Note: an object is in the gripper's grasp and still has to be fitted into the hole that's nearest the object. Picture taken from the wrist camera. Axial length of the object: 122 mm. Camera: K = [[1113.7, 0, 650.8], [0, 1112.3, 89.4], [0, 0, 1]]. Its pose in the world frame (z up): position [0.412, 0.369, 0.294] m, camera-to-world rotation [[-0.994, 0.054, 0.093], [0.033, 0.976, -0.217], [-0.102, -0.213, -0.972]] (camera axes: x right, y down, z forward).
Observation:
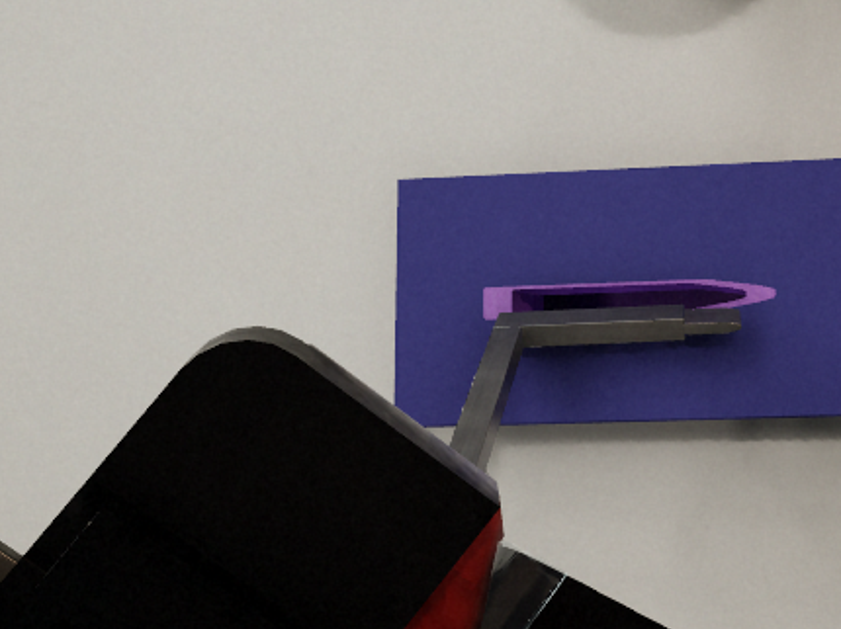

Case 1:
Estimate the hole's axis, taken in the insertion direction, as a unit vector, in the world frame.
[0.00, 0.00, -1.00]
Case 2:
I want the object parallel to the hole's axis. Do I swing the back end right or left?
Left
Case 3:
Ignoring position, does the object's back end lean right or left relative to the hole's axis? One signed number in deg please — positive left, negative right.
-3
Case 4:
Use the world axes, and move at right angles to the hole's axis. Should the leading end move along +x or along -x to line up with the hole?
-x
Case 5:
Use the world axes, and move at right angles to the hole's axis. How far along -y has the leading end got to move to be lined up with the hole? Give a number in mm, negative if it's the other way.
4.2
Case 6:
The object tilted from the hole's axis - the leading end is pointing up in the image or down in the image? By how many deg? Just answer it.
Up, 27 degrees
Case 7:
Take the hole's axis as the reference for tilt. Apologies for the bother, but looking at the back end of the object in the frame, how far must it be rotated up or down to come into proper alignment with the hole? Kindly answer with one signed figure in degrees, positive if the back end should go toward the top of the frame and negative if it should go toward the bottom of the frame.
+27°
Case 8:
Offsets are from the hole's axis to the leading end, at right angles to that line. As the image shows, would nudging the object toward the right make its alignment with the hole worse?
No
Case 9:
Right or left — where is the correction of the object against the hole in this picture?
Right
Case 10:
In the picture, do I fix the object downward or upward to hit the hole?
Fix it upward in the picture.
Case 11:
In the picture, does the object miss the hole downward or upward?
It misses downward in the picture.
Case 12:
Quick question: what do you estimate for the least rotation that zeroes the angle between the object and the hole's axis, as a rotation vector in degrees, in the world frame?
[27, 3, 0]
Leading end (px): (619, 317)
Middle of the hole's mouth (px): (627, 298)
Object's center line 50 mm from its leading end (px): (601, 449)
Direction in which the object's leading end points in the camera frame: [0.03, -0.25, 0.97]
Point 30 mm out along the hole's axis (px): (608, 293)
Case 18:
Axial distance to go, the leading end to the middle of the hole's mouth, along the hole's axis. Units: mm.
Can't tell exactly from nearly end-on: roughly 0 to 21 mm. A look from the side would settle it.
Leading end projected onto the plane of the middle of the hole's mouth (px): (623, 318)
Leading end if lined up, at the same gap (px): (623, 297)
